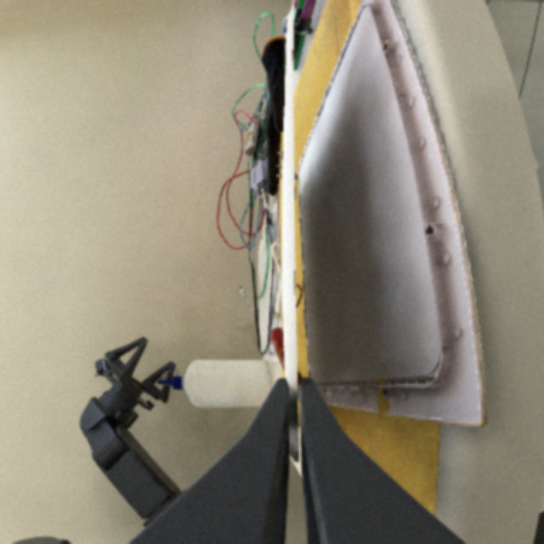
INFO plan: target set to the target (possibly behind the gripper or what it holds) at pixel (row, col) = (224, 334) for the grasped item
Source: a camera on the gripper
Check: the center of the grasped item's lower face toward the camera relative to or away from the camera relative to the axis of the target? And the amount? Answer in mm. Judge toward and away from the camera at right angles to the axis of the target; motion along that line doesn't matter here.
Can't tell exactly from this view: somewhere between 13.0 mm toward and 1.0 mm toward. I'd look again from closer, or from another side.
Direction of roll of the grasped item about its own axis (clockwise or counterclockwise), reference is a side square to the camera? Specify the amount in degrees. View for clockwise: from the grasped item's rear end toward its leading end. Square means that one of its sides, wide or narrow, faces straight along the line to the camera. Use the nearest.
counterclockwise, 21°
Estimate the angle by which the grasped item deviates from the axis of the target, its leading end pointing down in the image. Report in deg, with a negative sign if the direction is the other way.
-2
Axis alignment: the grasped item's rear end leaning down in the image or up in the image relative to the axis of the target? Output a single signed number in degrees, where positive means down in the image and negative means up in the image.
2
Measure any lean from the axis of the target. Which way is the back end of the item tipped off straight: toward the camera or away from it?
The back end is tipped away from the camera.
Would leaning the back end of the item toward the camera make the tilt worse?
No
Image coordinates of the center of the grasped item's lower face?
[293, 255]
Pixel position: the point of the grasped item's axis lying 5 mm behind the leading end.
[285, 255]
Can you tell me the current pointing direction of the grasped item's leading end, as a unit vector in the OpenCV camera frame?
[1.00, -0.01, 0.03]
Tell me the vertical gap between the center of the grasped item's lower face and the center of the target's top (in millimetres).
26.5 mm
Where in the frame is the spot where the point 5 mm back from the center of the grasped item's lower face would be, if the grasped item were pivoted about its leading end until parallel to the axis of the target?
[285, 255]
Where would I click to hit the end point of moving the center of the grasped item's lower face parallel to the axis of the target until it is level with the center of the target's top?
[338, 256]
